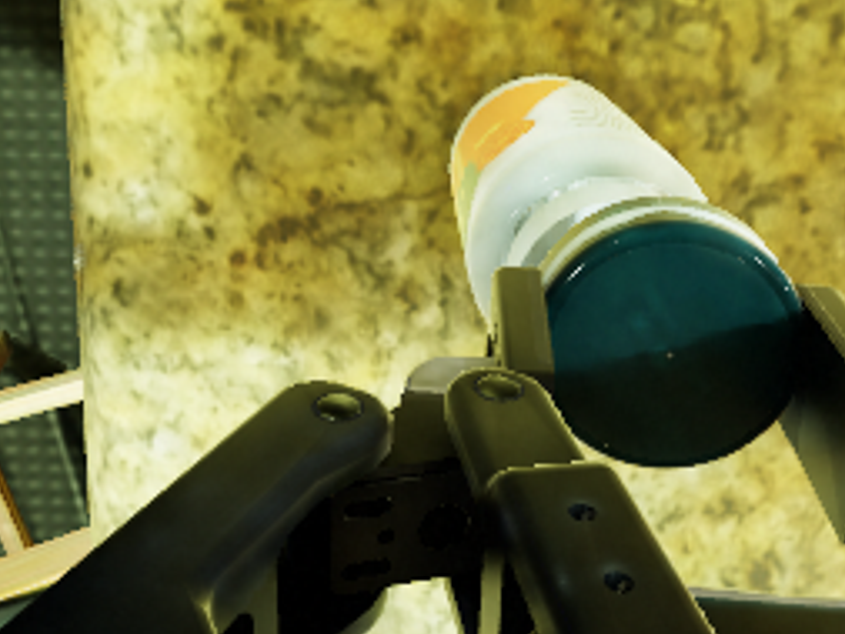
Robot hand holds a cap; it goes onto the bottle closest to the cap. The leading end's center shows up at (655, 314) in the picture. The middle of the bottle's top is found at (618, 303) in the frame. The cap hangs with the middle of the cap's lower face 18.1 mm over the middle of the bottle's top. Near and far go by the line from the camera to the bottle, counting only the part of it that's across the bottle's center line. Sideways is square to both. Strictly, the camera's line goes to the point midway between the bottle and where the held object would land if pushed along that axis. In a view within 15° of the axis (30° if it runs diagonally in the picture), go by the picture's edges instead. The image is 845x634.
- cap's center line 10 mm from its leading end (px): (664, 341)
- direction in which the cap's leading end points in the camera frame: [0.08, -0.29, 0.95]
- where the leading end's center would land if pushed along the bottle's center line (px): (631, 275)
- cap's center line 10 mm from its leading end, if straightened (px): (670, 339)
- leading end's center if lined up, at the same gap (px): (640, 345)
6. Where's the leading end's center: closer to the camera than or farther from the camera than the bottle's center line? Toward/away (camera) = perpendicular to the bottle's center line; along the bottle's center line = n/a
closer
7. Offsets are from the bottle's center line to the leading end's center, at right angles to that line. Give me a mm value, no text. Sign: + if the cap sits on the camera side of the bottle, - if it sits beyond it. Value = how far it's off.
4
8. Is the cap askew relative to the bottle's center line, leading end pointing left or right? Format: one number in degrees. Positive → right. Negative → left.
+5
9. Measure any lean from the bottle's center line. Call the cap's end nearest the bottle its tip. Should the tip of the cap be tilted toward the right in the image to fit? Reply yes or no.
no
